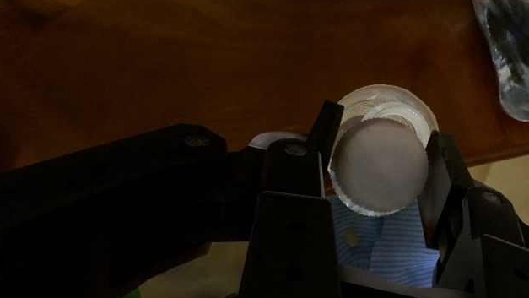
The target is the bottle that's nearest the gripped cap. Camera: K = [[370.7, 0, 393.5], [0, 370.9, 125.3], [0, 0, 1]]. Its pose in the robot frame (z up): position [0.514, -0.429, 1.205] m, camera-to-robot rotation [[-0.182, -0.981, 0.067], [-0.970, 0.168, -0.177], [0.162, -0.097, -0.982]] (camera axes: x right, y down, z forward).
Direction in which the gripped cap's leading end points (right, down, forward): [-0.19, 0.28, 0.94]

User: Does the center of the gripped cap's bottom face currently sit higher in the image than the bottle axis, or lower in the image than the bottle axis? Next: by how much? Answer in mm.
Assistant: Lower, 13.1 mm

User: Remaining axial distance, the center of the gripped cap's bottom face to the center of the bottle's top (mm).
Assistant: Can't tell exactly when looking along the axis: about 12 to 27 mm. A look from the side would settle it.

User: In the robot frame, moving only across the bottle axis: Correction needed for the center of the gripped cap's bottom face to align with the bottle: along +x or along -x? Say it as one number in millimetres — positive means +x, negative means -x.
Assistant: 10.8

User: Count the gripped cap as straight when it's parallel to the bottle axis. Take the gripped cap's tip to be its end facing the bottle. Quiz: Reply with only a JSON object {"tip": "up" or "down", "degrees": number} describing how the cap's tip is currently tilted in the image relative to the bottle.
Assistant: {"tip": "down", "degrees": 11}

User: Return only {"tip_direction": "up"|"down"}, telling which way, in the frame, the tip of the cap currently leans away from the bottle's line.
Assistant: {"tip_direction": "down"}
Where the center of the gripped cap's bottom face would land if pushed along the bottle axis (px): (370, 170)

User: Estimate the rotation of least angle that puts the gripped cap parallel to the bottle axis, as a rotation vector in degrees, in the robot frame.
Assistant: [-4, -10, 0]

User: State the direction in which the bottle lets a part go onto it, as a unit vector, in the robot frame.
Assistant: [0.00, 0.00, -1.00]
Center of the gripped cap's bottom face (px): (375, 171)
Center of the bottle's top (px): (399, 136)
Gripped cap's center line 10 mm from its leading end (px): (379, 165)
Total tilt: 11°
